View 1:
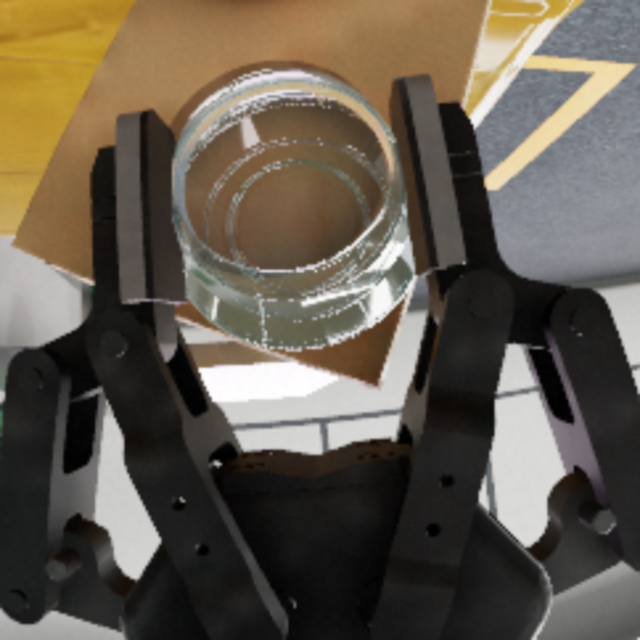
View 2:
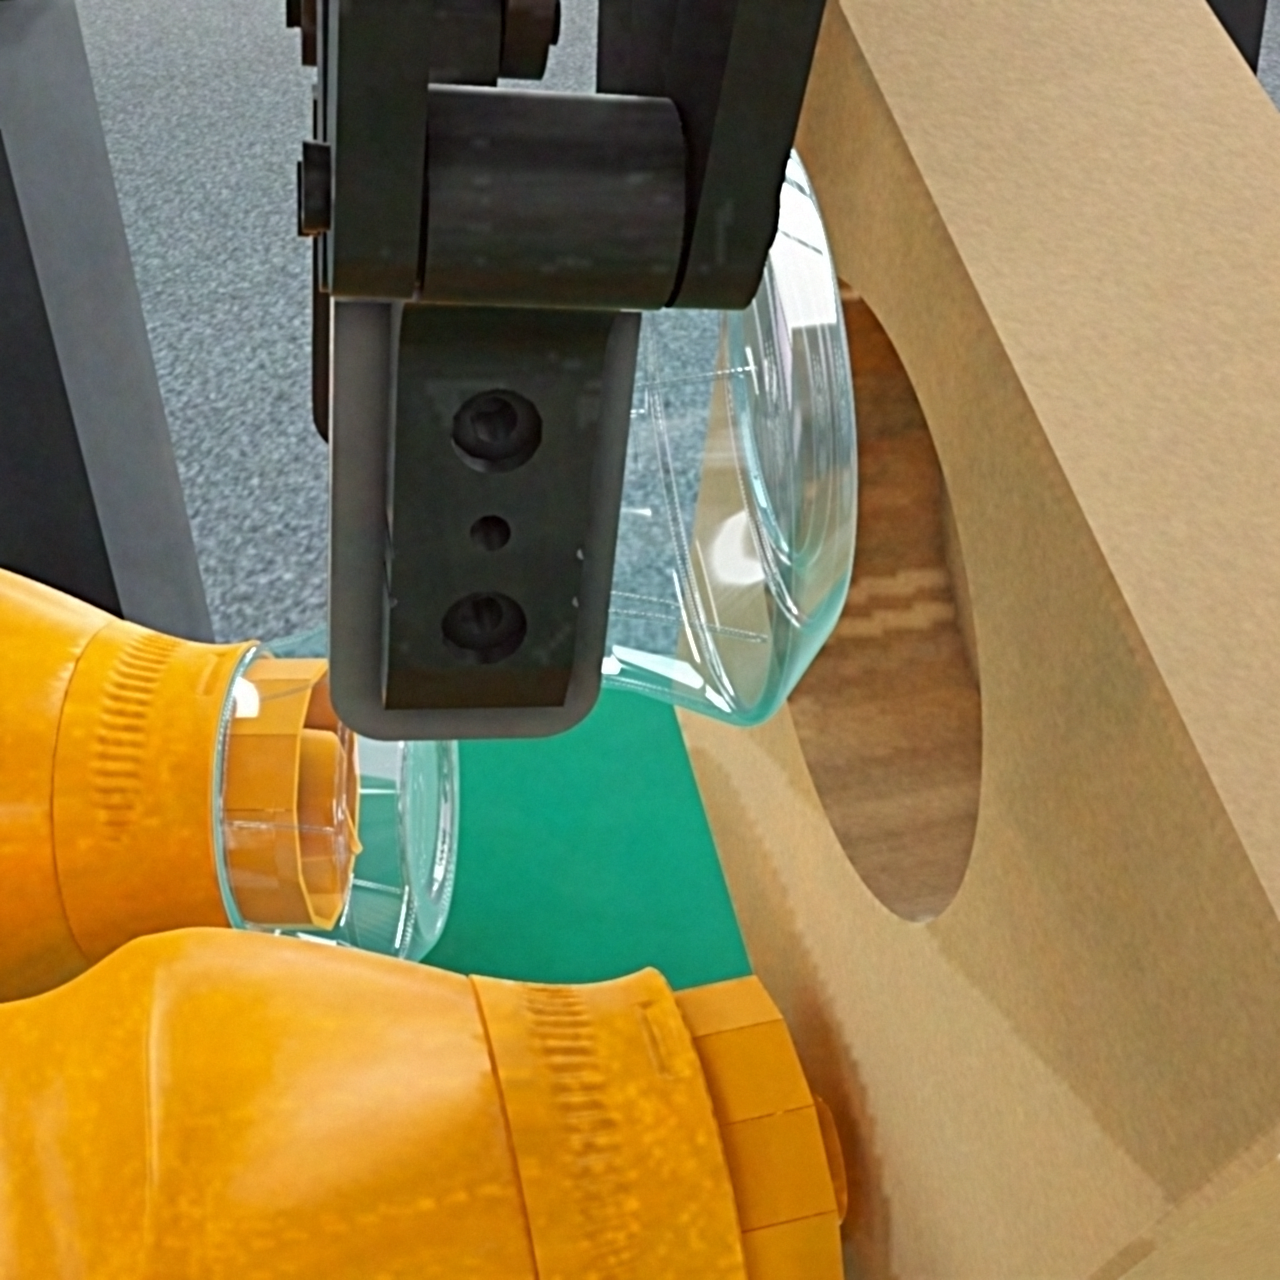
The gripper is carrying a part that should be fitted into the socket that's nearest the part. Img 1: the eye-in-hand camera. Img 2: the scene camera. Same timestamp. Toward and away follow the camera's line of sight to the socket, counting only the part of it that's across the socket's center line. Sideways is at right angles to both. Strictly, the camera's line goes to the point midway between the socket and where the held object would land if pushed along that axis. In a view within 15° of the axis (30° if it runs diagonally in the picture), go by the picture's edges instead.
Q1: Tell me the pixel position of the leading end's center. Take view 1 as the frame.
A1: (298, 225)

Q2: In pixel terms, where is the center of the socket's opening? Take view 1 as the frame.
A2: (267, 160)

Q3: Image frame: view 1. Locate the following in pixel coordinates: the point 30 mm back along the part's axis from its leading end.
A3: (284, 178)

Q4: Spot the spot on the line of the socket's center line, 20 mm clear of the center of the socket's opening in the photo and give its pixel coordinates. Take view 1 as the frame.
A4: (251, 126)

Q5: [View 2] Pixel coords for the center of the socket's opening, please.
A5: (848, 599)

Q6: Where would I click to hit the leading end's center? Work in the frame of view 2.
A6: (787, 383)

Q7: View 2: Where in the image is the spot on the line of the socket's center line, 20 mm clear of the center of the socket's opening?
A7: (653, 633)

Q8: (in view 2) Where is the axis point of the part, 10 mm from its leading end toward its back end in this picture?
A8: (684, 396)

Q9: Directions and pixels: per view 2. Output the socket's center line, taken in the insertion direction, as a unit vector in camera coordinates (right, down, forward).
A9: [0.97, -0.17, 0.18]

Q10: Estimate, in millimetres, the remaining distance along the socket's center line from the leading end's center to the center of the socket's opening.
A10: 4 mm

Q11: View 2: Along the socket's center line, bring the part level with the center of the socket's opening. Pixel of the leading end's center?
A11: (827, 377)

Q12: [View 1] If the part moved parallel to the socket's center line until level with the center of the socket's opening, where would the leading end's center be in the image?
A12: (300, 230)

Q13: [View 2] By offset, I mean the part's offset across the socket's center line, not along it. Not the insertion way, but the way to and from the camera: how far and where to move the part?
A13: 4 mm farther from the camera

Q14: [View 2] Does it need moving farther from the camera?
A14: Yes.

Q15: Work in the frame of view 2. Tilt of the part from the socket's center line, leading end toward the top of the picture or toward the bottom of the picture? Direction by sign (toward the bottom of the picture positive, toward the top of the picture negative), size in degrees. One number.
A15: 1.4

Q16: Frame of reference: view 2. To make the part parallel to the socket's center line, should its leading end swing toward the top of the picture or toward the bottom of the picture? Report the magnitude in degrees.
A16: Up, 1.4°

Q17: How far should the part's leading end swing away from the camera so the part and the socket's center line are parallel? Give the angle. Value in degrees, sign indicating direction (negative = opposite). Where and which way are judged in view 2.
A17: 3.3

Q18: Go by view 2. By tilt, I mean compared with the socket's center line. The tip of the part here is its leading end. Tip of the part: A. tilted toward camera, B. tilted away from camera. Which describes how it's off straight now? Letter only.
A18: A

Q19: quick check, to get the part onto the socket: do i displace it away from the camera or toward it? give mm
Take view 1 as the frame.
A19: away from the camera, 22 mm

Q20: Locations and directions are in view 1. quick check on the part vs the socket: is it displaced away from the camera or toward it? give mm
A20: toward the camera, 22 mm
